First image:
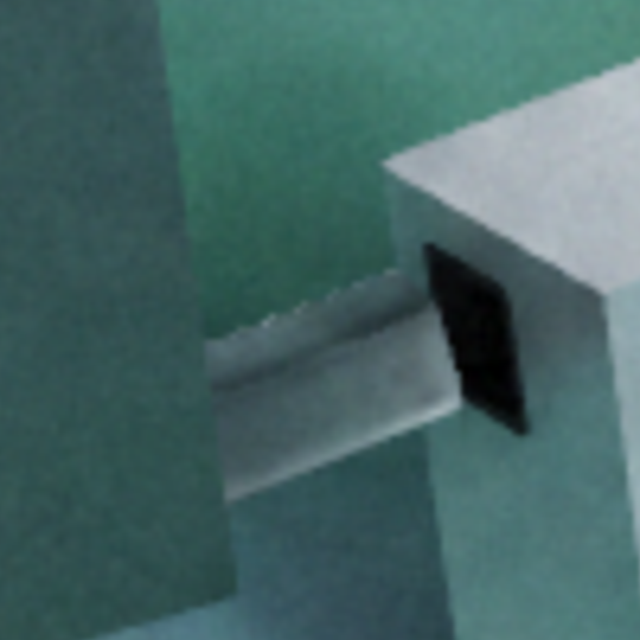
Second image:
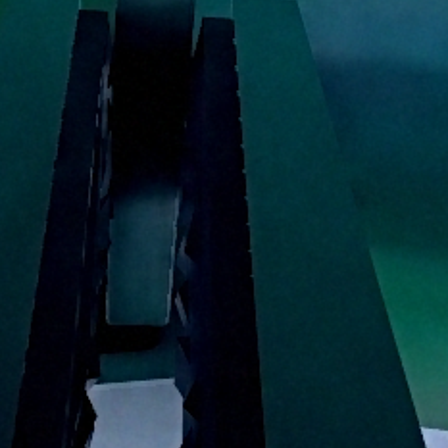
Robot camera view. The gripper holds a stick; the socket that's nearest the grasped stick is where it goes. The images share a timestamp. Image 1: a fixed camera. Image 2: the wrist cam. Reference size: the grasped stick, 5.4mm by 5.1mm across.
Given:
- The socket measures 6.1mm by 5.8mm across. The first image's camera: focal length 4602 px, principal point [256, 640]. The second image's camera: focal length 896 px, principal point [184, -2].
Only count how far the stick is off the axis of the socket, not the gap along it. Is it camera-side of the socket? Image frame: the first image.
No.
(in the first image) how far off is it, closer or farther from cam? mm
farther, 1.7 mm
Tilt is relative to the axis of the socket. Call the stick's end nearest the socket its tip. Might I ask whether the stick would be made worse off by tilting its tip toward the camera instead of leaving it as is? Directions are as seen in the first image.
Yes
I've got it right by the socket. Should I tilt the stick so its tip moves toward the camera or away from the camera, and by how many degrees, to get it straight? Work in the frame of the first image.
Tip away from the camera, 12°
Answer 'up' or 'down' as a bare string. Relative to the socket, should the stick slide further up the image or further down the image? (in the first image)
down
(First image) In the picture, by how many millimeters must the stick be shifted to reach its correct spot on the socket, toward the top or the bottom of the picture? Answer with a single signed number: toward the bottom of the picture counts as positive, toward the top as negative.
+0.9 mm
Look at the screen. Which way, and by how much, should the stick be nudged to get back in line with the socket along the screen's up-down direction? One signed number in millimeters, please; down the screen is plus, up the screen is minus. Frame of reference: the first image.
+0.9 mm
